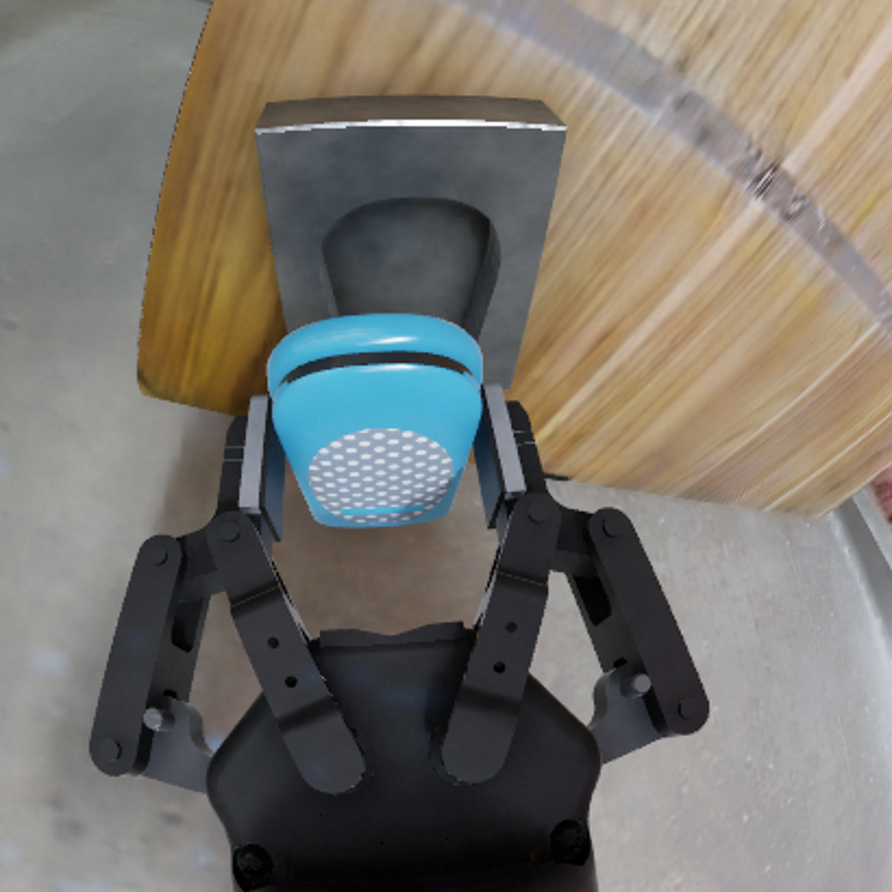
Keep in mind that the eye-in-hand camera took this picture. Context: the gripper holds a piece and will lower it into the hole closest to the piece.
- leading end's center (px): (375, 391)
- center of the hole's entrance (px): (410, 295)
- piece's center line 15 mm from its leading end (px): (377, 437)
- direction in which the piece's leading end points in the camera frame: [-0.08, -0.86, 0.50]
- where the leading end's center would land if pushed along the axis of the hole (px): (369, 306)
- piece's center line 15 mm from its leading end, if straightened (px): (378, 432)

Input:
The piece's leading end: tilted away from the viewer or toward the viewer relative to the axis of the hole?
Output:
toward

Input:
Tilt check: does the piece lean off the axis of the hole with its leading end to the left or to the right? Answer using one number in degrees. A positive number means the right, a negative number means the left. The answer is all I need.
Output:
+1
